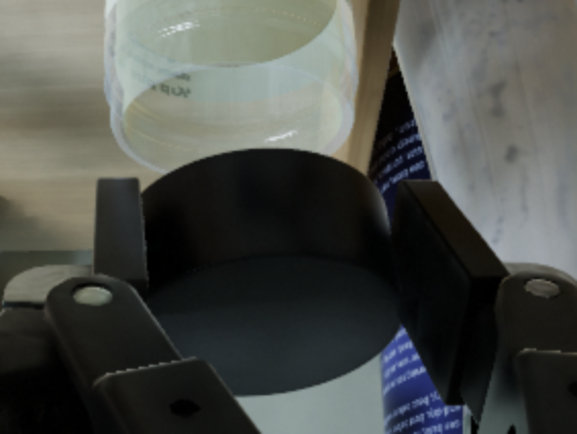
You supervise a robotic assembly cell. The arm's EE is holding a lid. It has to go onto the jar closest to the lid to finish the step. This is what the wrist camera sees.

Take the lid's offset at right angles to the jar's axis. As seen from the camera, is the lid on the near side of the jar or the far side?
far
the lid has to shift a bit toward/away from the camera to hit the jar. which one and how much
toward, 12 mm
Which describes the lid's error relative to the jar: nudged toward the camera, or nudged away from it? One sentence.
It's nudged away from the camera.
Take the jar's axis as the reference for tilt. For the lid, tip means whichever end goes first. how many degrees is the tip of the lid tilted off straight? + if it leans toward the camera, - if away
-11°
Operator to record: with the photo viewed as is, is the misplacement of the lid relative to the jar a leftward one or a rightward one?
Rightward
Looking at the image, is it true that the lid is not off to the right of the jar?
No
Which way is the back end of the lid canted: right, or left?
It's canted right.
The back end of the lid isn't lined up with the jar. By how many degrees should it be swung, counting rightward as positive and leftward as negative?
-4°
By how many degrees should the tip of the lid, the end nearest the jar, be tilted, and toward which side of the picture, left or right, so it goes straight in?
4° to the right
